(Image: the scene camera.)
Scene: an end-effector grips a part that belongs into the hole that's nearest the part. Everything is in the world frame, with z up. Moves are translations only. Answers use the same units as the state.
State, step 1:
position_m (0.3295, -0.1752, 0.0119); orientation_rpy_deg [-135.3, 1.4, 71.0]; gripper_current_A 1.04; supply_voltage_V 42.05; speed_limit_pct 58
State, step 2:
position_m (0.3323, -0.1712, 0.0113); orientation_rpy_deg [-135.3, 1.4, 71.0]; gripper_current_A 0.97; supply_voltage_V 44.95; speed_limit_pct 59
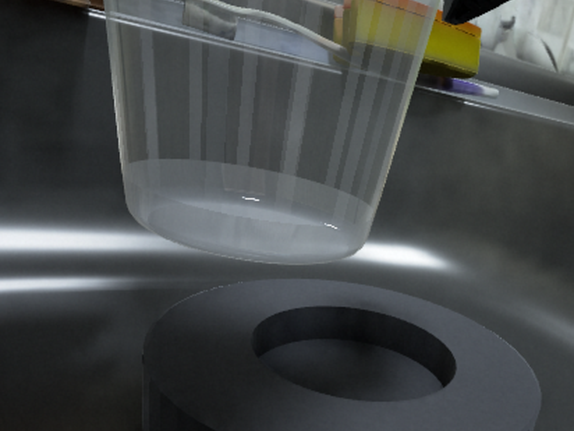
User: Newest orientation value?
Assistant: [-135.3, 1.4, 71.0]

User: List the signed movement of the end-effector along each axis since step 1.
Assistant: (0.0028, 0.0040, -0.0006)

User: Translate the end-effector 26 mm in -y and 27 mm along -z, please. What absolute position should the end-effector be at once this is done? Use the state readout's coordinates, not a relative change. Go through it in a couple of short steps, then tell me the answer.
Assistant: Now at (0.3323, -0.1712, 0.0113)
Move by (0.0000, -0.0260, -0.0270)
x: 0.3323 + 0.0000 = 0.3323
y: -0.1712 - 0.0260 = -0.1972
z: 0.0113 - 0.0270 = -0.0157
Answer: (0.3323, -0.1972, -0.0157)
